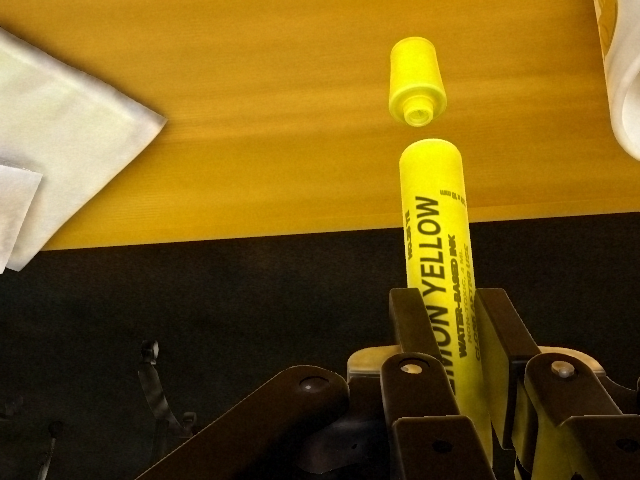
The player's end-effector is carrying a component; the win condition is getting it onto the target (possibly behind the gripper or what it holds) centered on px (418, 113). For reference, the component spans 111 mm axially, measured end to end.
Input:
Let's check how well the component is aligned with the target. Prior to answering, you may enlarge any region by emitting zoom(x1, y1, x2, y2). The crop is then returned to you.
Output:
zoom(320, 40, 520, 240)
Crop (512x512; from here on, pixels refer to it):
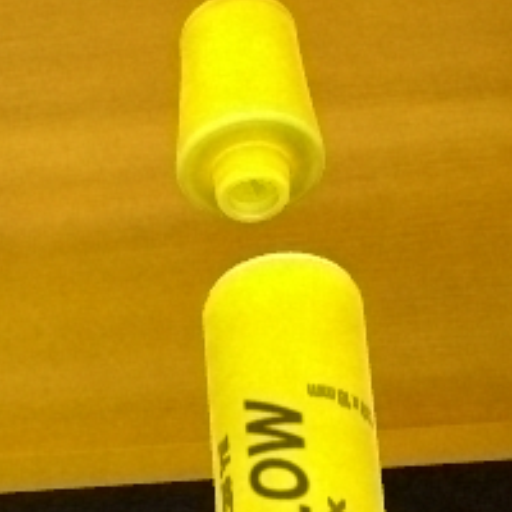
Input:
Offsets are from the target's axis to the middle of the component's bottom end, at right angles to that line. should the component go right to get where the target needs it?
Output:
no
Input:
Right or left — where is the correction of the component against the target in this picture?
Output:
Left
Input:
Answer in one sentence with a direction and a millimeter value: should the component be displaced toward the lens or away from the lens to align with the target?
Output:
It should be displaced 2.6 mm away from the lens.
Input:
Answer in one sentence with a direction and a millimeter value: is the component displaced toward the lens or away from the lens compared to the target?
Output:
It is displaced 2.6 mm toward the lens.
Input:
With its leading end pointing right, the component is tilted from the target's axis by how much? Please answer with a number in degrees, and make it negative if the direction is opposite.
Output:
+1
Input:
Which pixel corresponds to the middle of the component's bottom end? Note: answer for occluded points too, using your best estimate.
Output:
(281, 301)
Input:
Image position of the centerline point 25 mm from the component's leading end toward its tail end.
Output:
(297, 476)
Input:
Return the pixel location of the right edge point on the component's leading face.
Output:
(360, 293)
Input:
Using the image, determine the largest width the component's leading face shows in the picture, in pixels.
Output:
159 px
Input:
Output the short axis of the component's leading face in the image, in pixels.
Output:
102 px
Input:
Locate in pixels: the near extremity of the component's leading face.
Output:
(276, 248)
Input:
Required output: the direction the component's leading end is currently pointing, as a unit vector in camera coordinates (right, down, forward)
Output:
[0.02, -0.83, 0.56]
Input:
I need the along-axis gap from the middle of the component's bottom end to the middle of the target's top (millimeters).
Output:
21.1 mm
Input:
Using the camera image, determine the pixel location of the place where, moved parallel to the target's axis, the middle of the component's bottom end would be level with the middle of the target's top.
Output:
(267, 171)
